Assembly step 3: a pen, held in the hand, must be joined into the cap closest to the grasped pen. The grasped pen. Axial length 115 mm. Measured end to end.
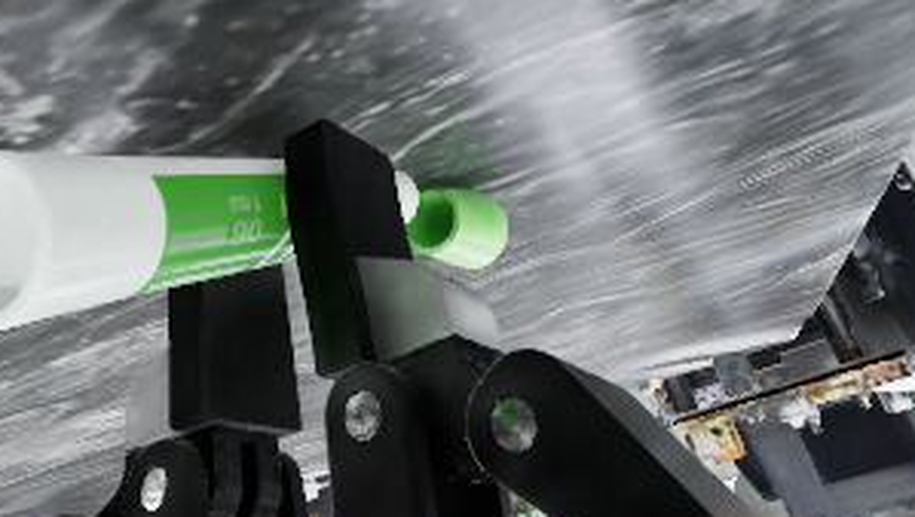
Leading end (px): x=415, y=199
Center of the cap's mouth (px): x=429, y=219
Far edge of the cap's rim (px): x=406, y=213
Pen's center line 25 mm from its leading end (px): x=367, y=205
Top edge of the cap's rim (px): x=436, y=191
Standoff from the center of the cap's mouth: 1.3 mm
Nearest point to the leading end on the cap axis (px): x=426, y=218
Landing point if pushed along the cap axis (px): x=417, y=200
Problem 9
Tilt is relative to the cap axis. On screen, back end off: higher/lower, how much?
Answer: Lower, 8°
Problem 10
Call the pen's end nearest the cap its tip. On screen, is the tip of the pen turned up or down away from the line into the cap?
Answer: up
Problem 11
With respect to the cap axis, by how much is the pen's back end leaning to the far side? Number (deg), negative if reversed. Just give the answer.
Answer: -10
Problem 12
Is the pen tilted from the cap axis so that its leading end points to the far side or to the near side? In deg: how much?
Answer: 10° to the far side
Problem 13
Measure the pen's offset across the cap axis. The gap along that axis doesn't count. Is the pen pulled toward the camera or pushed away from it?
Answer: pushed
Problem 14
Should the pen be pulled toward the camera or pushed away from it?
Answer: pulled
